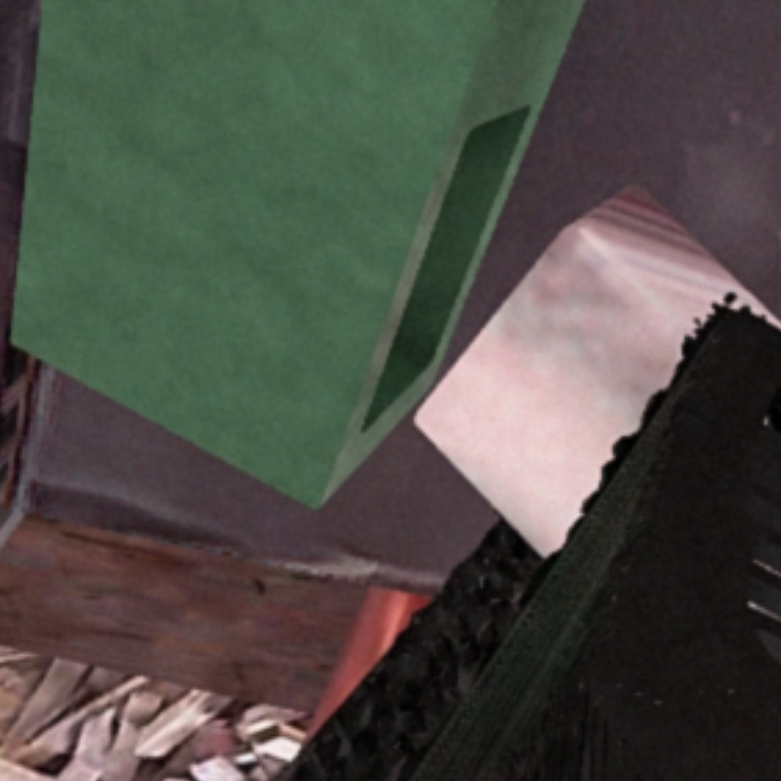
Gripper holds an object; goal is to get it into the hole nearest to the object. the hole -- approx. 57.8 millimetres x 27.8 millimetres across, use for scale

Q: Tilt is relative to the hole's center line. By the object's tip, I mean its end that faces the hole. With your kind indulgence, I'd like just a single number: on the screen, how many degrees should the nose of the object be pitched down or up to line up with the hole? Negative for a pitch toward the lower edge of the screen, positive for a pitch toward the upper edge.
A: -17.8°
